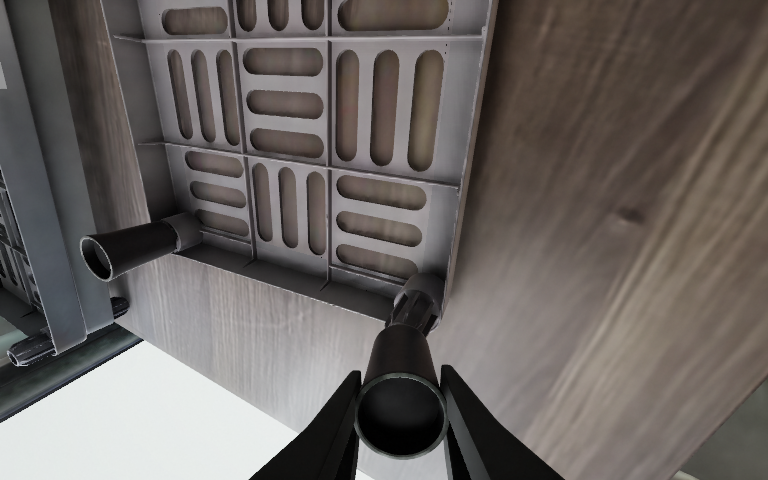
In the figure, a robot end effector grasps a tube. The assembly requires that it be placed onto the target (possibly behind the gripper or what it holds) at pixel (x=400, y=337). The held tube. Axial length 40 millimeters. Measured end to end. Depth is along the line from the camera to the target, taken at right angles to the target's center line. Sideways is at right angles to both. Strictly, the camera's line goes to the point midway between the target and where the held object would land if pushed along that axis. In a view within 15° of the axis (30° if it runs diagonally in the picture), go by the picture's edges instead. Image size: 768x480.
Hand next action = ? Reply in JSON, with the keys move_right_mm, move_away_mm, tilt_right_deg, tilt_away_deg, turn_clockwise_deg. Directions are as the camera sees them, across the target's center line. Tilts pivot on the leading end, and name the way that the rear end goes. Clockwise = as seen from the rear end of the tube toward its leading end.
{"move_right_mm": -2.3, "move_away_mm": 0.2, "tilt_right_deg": -13, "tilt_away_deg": 19, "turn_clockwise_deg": 0}
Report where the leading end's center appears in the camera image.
[400, 348]
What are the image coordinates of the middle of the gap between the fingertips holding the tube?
[400, 382]
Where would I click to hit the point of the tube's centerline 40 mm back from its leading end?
[400, 417]
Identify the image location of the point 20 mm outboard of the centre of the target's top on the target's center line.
[382, 369]
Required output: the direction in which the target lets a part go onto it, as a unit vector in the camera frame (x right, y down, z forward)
[0.39, -0.33, 0.86]
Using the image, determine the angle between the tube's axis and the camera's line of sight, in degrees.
27.8 degrees
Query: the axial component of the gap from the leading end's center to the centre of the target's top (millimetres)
6 mm
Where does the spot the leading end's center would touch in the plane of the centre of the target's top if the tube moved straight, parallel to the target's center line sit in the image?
[405, 340]
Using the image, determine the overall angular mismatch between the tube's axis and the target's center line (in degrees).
23.1 degrees
